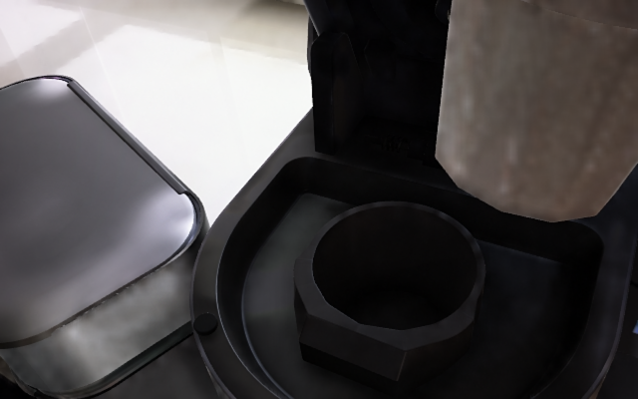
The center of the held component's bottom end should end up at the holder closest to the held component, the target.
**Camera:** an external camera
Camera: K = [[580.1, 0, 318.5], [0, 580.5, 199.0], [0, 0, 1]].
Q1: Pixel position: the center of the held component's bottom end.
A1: (520, 165)

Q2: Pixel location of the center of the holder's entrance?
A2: (393, 262)

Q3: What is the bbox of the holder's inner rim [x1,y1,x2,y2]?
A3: [314, 207, 476, 329]

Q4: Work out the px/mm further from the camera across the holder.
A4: 2.7

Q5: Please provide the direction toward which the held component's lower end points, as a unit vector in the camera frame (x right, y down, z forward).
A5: [-0.09, 0.78, 0.62]

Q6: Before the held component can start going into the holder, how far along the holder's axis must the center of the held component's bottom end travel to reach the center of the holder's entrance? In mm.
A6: 46 mm

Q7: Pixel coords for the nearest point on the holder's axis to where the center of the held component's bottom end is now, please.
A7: (389, 131)

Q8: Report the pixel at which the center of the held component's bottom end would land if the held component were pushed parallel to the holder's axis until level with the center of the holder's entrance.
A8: (497, 301)

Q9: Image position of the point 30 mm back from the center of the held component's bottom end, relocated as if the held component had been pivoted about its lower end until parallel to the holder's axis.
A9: (542, 31)

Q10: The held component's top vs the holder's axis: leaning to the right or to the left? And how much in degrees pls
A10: right, 10.2 degrees

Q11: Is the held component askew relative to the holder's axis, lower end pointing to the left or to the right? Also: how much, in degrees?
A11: left, 10.2 degrees

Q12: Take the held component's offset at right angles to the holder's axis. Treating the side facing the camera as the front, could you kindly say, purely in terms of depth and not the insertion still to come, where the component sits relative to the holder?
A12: In front of it

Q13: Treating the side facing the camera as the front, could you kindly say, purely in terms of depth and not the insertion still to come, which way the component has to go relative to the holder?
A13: Toward the back

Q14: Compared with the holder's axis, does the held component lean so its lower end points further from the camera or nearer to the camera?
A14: nearer

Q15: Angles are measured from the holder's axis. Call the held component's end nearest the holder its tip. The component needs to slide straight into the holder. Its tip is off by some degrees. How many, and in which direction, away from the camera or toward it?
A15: 6.4 degrees, toward the camera.

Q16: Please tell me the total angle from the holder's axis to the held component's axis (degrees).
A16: 12.0 degrees
